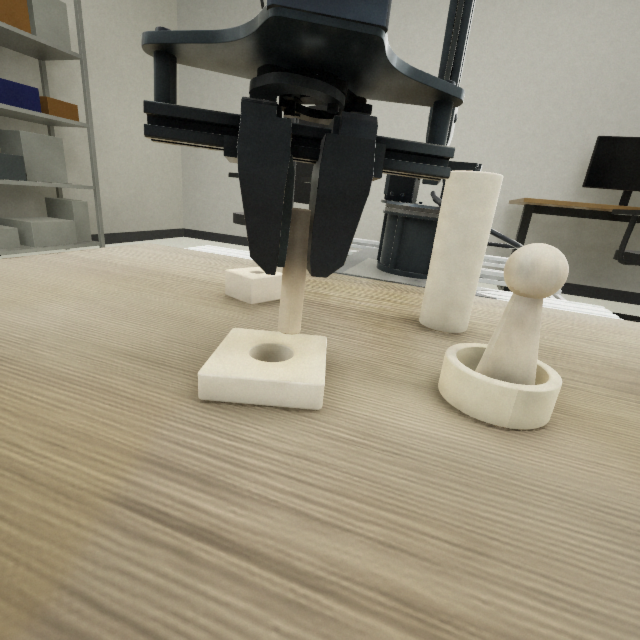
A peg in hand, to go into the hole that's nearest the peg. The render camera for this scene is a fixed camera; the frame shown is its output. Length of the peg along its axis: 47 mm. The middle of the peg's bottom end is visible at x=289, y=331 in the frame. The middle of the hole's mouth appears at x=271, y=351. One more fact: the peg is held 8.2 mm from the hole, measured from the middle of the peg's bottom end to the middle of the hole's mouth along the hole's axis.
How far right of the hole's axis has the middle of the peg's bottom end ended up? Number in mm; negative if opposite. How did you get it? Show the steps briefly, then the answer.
Leading end at x=289, y=331, hole at x=271, y=351
Gap along the axis ≈ 8.2 mm
Pushed straight in, it lands at x=287, y=350
Its miss has a component of 16.1 px right
Scale that way ≈ 2.53 px/mm
Offset = 16.1 / 2.53 = 6.4 mm
Final answer: 6.4

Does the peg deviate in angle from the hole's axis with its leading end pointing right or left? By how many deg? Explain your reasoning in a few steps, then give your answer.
Leading end at x=289, y=331
30 mm back along its center line: x=295, y=254
If it were straight, that would be at x=294, y=255
The difference has a component of 1.7 px right
At about 2.71 px/mm, that's 1.7 / 2.71 = 0.6 mm
Its upper end leans asin(0.6 / 30) = 1° that way, so its leading end points left
Final answer: left, 1°

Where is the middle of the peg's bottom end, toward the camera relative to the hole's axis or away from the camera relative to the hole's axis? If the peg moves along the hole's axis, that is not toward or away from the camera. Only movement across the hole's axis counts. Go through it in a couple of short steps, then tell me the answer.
Leading end at x=289, y=331, hole at x=271, y=351
Gap along the axis ≈ 8.2 mm
Pushed straight in, it lands at x=287, y=350
Its miss has a component of 1.9 px away from the camera
Scale that way ≈ 1.03 px/mm
Offset = 1.9 / 1.03 = 1.8 mm
Final answer: away
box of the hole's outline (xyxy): [248, 342, 293, 361]
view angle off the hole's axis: 66°
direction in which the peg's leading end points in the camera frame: [-0.11, 0.96, 0.26]
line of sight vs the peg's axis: 73°
